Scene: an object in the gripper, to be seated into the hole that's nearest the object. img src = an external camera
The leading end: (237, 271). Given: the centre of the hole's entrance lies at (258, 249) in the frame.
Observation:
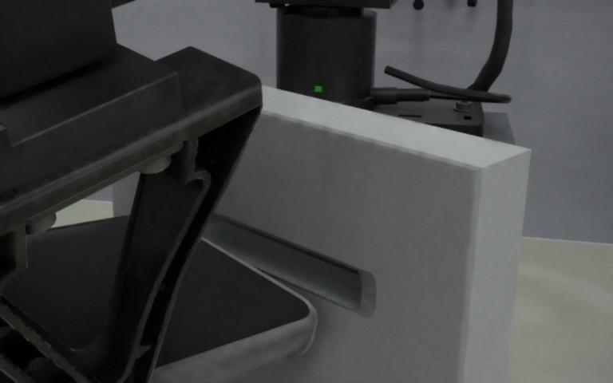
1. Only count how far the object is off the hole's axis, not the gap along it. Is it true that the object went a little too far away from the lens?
Yes

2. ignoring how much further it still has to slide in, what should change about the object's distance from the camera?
make it closer

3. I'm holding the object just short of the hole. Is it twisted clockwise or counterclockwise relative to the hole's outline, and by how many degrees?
Clockwise, 7 degrees.

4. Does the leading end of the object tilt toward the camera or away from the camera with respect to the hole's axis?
away

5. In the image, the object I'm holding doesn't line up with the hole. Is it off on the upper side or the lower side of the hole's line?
lower

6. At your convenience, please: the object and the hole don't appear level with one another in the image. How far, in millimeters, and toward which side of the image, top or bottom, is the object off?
Toward the bottom, 3.6 mm

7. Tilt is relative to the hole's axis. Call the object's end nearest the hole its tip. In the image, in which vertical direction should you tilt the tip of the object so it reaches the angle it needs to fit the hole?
Up

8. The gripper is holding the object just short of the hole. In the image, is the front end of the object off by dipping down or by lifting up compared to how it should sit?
down
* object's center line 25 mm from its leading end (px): (169, 289)
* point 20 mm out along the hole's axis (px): (203, 270)
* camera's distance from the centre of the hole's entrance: 24.9 cm
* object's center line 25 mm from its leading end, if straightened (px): (168, 298)
